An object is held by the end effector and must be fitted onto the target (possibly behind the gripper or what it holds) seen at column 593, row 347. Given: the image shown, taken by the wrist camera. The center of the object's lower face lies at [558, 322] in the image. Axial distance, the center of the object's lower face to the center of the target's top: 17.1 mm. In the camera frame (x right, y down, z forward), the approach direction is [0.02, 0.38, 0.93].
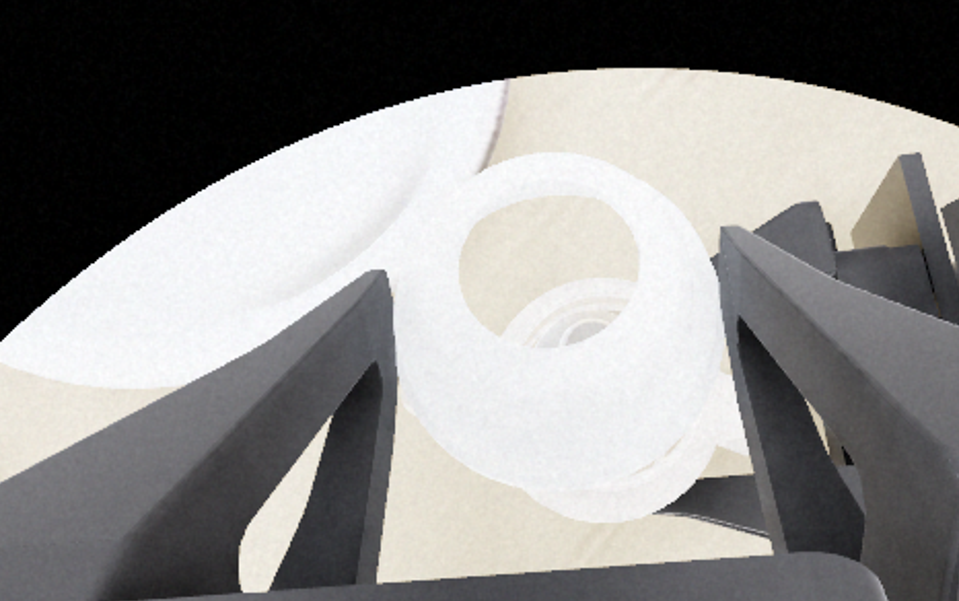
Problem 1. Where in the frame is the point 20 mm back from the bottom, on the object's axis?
[550, 270]

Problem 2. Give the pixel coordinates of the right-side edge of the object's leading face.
[723, 320]

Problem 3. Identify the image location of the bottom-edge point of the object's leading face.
[556, 492]

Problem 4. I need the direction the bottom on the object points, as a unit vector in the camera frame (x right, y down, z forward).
[0.05, 0.51, 0.86]

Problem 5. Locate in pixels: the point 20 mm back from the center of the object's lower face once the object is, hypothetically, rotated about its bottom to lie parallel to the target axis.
[554, 290]

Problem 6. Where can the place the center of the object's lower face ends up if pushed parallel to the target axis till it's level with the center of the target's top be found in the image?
[561, 344]

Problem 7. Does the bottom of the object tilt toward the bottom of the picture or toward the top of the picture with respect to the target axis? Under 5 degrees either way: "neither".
down

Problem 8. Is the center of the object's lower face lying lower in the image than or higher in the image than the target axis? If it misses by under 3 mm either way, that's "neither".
neither
